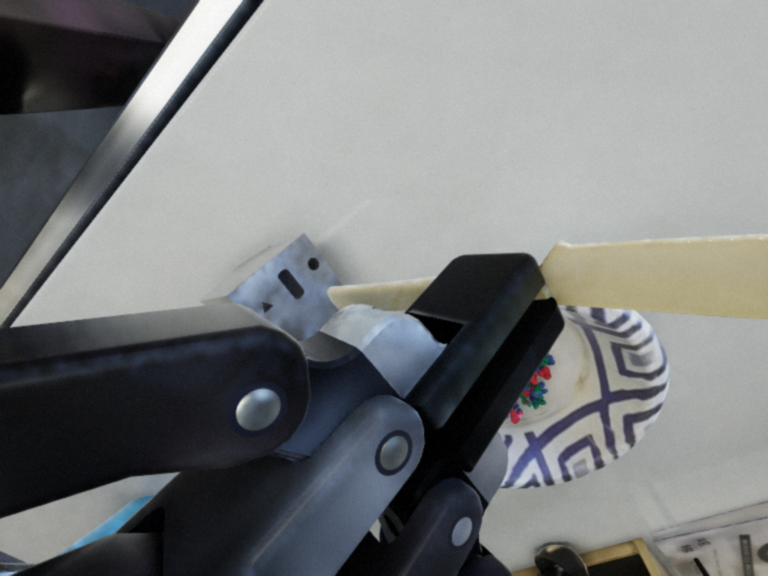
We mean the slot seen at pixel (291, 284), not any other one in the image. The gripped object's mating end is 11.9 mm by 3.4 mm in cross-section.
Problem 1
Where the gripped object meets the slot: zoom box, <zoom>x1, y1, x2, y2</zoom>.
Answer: <zoom>240, 230, 420, 410</zoom>
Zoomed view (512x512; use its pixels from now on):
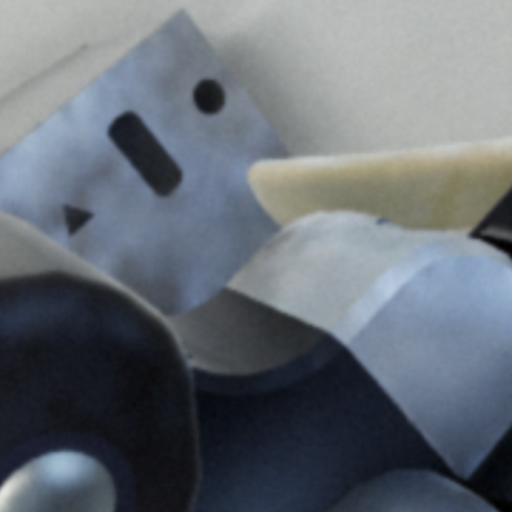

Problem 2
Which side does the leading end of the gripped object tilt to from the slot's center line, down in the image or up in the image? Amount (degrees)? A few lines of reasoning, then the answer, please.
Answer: Leading end at (266,199)
30 mm back along its center line: (408,193)
If it were straight, that would be at (410,186)
The difference has a component of 6.6 px down in the image
At about 8.7 px/mm, that's 6.6 / 8.7 = 0.8 mm
Its rear end leans asin(0.8 / 30) = 2° that way, so its leading end points up in the image
Answer: Up, 2 degrees

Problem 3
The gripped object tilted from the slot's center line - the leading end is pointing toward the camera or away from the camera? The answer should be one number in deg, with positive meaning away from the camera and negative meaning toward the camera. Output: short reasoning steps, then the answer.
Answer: Leading end at (266,199)
30 mm back along its center line: (408,193)
If it were straight, that would be at (410,186)
The difference has a component of 3.0 px toward the camera
At about 6.48 px/mm, that's 3.0 / 6.48 = 0.5 mm
Its rear end leans asin(0.5 / 30) = 1° that way, so its leading end points away from the camera
Answer: 1

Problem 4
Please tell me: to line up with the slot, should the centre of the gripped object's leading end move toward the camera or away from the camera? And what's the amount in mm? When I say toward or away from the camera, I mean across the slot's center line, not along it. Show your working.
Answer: Leading end at (266,199), slot at (146,154)
Gap along the axis ≈ 25.7 mm
Pushed straight in, it lands at (176,207)
Its miss has a component of 22.4 px away from the camera
Scale that way ≈ 5.84 px/mm
Offset = 22.4 / 5.84 = 3.8 mm
Answer: Toward, 3.8 mm
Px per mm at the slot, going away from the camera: 5.9
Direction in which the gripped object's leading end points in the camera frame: [-0.66, 0.05, 0.75]
